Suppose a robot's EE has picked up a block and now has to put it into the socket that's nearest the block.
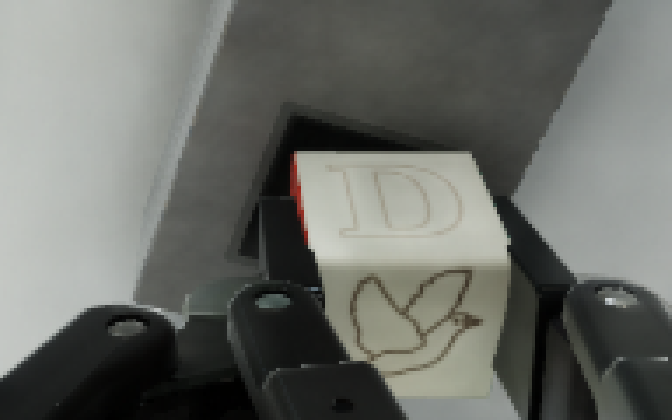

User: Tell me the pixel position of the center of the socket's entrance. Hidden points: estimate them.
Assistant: [346, 208]
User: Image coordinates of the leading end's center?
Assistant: [374, 217]
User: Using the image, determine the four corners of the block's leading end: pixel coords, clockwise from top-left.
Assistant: [292, 148], [471, 148], [449, 281], [285, 281]
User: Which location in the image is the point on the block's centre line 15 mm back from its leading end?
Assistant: [388, 272]
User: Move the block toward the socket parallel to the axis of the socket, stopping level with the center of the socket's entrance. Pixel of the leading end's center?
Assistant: [372, 212]
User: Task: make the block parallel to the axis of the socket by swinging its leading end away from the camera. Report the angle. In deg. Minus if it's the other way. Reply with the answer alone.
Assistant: 5
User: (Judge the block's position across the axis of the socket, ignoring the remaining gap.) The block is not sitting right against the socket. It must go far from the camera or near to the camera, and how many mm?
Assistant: Near to the camera, by 2 mm.
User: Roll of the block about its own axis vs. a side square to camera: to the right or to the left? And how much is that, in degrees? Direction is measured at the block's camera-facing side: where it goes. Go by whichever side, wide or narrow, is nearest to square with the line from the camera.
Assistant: 16 degrees right
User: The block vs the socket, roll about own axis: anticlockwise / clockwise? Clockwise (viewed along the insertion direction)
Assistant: Anticlockwise
